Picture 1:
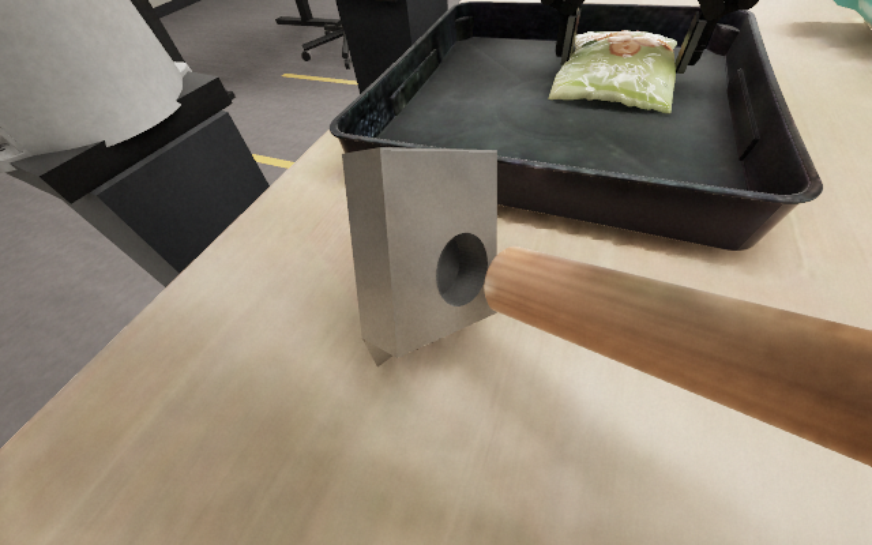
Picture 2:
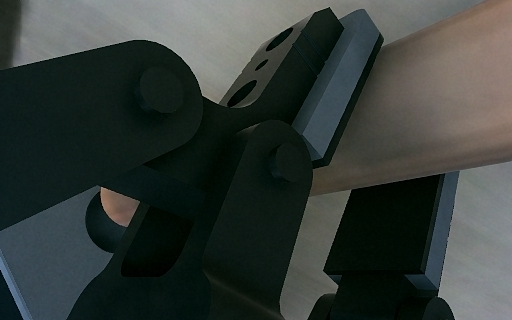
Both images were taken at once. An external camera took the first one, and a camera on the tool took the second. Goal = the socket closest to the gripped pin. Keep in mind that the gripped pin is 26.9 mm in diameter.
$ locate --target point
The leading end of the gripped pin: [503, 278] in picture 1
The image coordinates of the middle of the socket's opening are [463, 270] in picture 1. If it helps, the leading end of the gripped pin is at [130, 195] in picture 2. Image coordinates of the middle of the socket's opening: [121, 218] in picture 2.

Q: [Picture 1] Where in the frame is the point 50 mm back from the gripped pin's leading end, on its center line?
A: [637, 321]

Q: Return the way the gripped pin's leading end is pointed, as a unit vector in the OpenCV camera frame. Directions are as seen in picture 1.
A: [-0.67, -0.25, 0.70]

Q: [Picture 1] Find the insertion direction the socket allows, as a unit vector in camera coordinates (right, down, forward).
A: [-0.67, -0.16, 0.72]

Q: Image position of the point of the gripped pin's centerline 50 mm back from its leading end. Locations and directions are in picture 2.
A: [194, 175]

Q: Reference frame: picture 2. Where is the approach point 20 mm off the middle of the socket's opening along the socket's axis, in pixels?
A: [137, 215]

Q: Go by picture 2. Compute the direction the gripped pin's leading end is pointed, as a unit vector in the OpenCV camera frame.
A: [-0.64, 0.19, 0.74]

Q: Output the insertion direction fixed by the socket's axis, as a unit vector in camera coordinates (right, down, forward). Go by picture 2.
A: [-0.58, 0.17, 0.80]

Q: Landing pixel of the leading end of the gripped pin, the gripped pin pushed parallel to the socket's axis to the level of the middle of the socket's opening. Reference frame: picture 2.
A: [119, 198]

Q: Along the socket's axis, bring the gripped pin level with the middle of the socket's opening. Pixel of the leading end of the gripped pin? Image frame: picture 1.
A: [477, 272]

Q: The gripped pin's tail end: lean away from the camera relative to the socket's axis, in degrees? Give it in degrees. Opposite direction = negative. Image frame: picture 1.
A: +1

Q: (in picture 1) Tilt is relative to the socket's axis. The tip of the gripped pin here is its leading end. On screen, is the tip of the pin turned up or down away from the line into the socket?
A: up

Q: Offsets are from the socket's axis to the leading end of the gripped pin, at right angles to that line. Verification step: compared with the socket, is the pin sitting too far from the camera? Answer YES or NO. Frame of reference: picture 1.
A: YES
